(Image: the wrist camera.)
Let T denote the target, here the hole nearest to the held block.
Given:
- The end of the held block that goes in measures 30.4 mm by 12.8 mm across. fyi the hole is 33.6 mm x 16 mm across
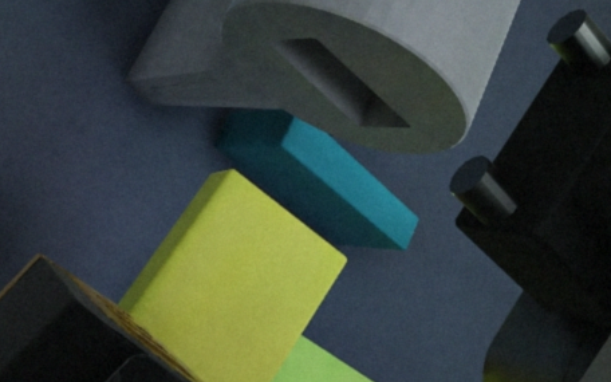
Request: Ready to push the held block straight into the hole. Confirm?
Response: No. Swing the held block's back end 8.6° to the right, pivoting on its leading end. Turn it 20.2° clockwise, as seen from its back end. Shift the held block 2.0 mm away from the viewer. Then slide it straight in.

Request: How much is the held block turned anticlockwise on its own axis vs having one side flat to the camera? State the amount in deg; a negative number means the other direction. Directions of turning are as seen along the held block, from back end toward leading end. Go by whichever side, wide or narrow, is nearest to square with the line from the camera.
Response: -16.1

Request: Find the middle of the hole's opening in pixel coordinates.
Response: (340, 85)

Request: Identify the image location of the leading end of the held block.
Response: (280, 214)

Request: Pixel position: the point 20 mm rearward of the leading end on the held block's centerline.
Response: (224, 297)

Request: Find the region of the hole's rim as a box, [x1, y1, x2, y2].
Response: [268, 38, 407, 127]

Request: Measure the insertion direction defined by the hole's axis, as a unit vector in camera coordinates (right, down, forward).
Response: [0.39, -0.85, 0.35]

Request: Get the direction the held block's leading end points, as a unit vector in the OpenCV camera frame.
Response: [0.52, -0.78, 0.34]

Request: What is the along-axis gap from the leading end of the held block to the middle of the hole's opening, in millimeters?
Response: 32.3

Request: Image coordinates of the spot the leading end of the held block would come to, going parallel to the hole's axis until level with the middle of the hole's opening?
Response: (342, 81)
